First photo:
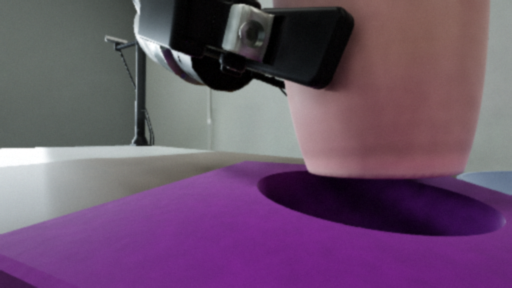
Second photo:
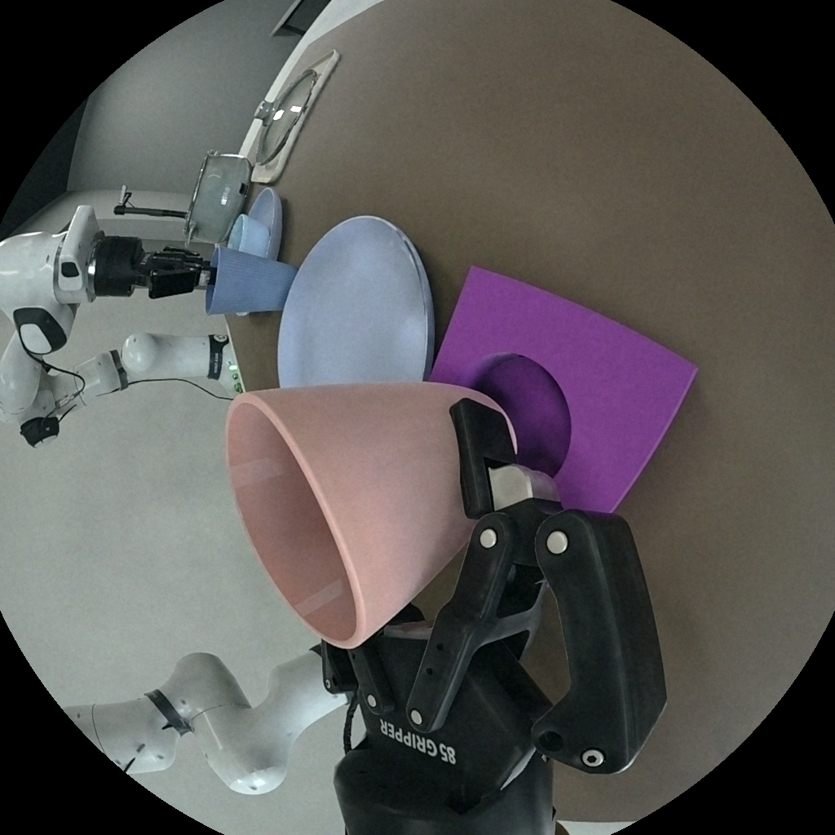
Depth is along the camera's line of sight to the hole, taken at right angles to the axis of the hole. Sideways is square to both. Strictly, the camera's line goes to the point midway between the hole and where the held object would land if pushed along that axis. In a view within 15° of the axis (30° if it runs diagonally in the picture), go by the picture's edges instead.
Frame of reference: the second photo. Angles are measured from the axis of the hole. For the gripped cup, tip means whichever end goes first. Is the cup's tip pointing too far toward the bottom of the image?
No
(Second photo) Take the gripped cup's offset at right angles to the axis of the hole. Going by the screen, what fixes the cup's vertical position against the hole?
Bring it higher
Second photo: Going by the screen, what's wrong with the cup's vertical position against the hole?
It's low
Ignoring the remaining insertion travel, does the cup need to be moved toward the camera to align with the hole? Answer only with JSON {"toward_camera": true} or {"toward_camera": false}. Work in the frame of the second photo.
{"toward_camera": true}
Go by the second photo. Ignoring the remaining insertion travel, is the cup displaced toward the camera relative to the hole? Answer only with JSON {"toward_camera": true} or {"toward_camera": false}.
{"toward_camera": false}
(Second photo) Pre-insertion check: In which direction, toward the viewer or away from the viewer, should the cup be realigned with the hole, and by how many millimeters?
Toward the viewer, 17.7 mm
